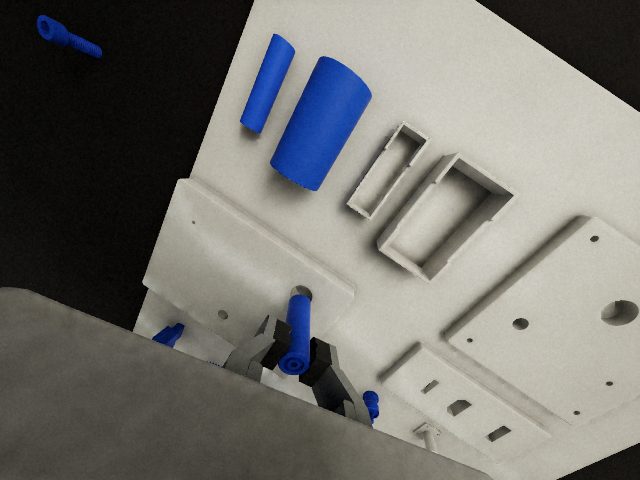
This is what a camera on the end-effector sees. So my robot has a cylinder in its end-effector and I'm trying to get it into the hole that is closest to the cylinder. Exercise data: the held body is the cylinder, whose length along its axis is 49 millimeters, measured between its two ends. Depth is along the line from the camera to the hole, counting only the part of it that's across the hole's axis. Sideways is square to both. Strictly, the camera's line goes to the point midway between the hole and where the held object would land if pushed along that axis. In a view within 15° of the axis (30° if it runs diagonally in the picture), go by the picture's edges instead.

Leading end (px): (299, 303)
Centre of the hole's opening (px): (301, 295)
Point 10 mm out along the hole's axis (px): (297, 303)
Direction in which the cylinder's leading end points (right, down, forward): [-0.03, -0.36, 0.93]
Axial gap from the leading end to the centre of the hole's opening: 4.8 mm
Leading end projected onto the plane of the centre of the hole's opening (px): (301, 299)
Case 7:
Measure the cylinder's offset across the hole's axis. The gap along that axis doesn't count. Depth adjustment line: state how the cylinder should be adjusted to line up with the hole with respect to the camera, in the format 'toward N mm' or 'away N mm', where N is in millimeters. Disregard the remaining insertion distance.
toward 3.0 mm
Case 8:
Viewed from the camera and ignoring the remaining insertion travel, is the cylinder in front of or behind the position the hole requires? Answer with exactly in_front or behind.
behind
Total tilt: 13 degrees
